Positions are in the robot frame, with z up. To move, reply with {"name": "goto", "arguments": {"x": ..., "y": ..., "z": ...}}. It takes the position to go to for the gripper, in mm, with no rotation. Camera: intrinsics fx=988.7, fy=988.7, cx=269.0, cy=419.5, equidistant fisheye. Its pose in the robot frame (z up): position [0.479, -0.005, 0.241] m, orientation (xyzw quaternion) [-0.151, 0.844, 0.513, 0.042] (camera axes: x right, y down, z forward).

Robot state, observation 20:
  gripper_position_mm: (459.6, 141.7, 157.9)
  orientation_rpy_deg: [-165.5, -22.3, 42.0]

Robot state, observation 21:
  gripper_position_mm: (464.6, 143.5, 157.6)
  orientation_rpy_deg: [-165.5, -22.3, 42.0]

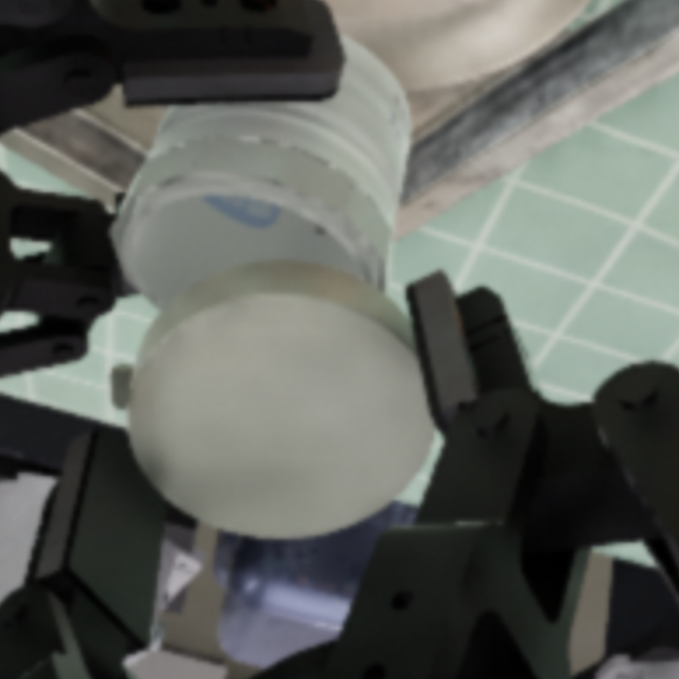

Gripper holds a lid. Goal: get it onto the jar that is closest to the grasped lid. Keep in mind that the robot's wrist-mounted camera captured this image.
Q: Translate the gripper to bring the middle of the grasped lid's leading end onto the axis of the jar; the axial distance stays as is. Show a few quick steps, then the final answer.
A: Now at (464.6, 143.5, 157.6)
Move by (10.2, -10.8, 0.0)
x: 464.6 + 10.2 = 474.8
y: 143.5 - 10.8 = 132.7
z: 157.6 + 0.0 = 157.6
So: {"name": "goto", "arguments": {"x": 474.8, "y": 132.7, "z": 157.6}}
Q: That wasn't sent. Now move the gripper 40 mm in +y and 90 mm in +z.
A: {"name": "goto", "arguments": {"x": 464.6, "y": 183.5, "z": 247.6}}
